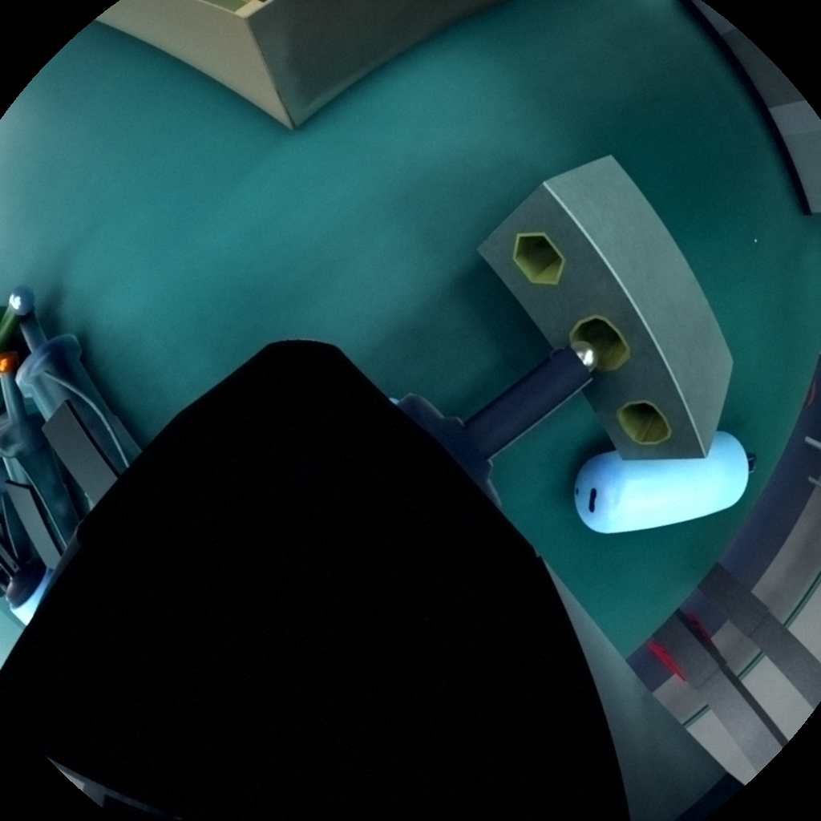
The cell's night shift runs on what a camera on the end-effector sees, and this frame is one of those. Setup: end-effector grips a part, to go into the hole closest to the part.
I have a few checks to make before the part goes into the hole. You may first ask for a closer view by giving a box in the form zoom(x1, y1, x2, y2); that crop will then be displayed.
zoom(470, 280, 660, 470)
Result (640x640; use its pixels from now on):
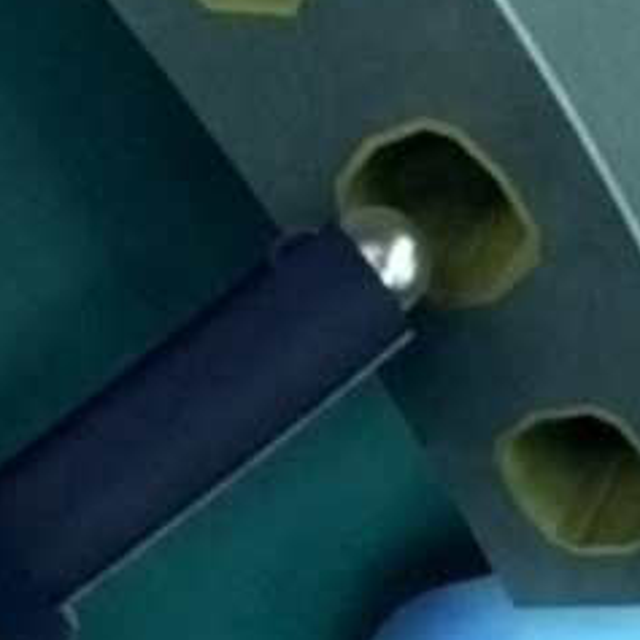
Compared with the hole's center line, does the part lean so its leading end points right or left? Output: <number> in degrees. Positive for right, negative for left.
+12.2
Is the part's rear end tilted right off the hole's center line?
No
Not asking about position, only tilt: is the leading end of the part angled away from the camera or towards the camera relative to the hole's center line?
Towards
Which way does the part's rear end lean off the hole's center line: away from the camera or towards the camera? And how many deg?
27.0° away
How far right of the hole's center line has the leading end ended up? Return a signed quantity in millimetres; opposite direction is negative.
-0.5
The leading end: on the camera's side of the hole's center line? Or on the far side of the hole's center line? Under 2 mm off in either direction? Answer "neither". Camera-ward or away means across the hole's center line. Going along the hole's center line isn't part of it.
neither
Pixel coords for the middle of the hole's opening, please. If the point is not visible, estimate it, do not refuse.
(434, 219)
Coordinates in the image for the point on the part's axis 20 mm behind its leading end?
(195, 409)
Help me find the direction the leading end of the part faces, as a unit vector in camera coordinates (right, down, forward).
[0.77, -0.61, -0.20]
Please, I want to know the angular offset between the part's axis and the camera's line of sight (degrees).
71.1
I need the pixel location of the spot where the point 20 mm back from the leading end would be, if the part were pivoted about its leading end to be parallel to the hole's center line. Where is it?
(271, 415)
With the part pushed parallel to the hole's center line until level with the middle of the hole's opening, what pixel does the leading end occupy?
(430, 213)
